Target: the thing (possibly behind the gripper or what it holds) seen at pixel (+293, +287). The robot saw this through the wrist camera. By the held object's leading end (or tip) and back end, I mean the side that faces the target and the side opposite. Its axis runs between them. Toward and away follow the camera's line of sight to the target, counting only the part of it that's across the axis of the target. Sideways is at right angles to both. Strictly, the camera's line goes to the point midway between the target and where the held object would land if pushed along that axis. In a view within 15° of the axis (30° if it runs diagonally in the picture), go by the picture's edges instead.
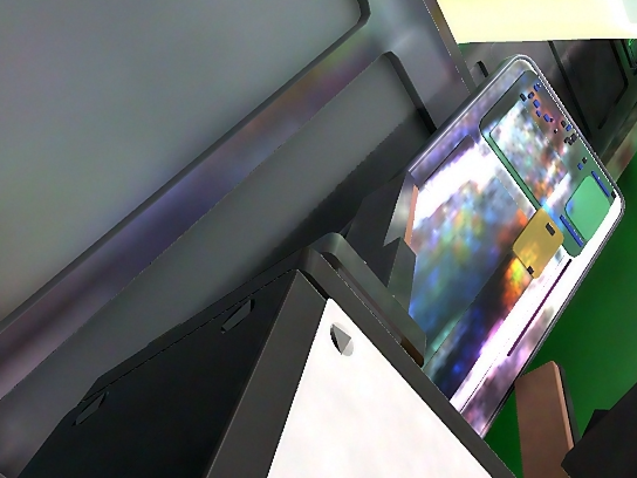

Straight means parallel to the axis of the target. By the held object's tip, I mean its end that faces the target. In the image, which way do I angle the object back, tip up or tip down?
Tip up
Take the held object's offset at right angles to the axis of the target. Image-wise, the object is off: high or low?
High
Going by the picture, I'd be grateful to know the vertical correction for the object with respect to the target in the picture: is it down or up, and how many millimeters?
Down, 13.0 mm
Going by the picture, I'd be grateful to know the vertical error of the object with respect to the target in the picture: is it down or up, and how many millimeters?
Up, 13.0 mm
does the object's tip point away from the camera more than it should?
yes
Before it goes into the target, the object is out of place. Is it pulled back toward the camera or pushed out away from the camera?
Pushed out
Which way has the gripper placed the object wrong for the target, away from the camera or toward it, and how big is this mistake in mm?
Away from the camera, 22.9 mm.
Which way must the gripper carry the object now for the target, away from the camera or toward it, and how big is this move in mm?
Toward the camera, 22.9 mm.
